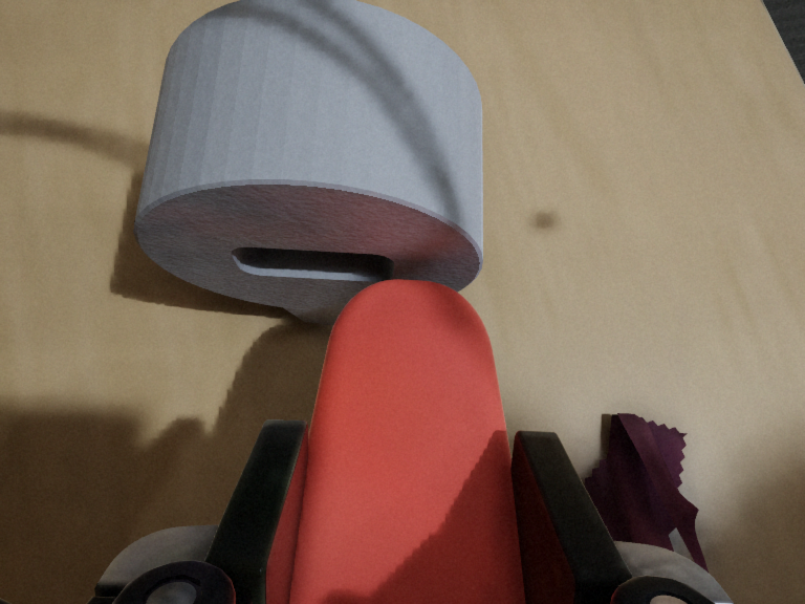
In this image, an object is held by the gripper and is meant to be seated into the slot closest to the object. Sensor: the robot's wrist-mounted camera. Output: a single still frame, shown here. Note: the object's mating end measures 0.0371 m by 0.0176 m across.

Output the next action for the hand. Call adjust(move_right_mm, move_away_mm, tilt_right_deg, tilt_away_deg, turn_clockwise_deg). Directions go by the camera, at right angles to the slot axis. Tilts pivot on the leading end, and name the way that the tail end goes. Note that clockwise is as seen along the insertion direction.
adjust(-23.2, 2.6, 1, 22, 1)

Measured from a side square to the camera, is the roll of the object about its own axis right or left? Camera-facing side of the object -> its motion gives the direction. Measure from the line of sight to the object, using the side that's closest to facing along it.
Right

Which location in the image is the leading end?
(409, 297)

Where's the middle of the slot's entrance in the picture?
(314, 265)

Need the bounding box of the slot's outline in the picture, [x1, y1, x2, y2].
[231, 247, 393, 281]

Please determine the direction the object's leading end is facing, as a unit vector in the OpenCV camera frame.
[0.02, -0.77, 0.64]

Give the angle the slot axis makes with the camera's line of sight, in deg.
69 degrees

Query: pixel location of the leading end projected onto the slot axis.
(312, 295)

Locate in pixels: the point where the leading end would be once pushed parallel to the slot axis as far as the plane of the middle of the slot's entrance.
(411, 268)
